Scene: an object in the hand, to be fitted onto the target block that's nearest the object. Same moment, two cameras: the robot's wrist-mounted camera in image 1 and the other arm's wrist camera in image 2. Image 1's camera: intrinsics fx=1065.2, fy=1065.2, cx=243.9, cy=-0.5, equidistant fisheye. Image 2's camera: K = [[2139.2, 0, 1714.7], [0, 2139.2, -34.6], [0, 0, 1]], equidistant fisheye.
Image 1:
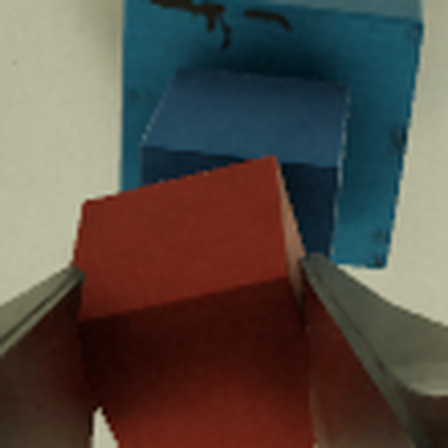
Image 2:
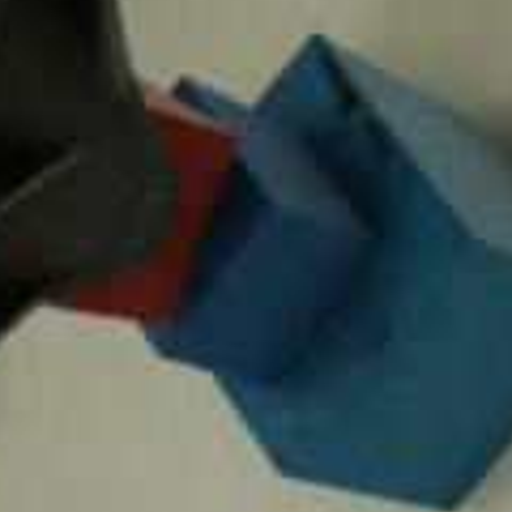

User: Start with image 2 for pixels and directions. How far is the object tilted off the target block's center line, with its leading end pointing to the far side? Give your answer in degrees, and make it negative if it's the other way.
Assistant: 9

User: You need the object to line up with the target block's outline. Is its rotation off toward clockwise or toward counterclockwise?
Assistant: It's off toward counterclockwise.

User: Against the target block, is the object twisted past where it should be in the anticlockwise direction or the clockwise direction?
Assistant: anticlockwise

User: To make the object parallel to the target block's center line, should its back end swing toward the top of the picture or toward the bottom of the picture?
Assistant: Up

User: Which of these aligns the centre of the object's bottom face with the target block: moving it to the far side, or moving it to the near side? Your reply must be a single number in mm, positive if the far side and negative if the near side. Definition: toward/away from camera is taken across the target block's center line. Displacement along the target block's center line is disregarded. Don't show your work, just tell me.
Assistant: -3.1

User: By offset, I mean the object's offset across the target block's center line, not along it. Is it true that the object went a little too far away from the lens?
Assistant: Yes
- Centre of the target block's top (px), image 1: x=233, y=241
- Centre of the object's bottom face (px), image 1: x=205, y=258
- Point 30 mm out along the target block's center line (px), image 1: x=197, y=369
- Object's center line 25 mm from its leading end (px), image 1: x=205, y=370
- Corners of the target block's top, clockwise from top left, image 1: x=138, y=143, x=341, y=167, x=323, y=330, x=137, y=306
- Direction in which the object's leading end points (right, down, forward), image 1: [-0.03, -0.36, 0.93]
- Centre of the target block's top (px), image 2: x=167, y=213
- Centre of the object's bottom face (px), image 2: x=135, y=189
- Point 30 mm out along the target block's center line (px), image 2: x=31, y=155
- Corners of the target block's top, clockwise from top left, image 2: x=182, y=71, x=274, y=204, x=156, y=359, x=68, y=221
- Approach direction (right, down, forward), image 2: [0.02, 0.34, 0.94]
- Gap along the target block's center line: 5.0 mm
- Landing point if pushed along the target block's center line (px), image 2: x=156, y=198
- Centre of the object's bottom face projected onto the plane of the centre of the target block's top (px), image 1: x=211, y=239
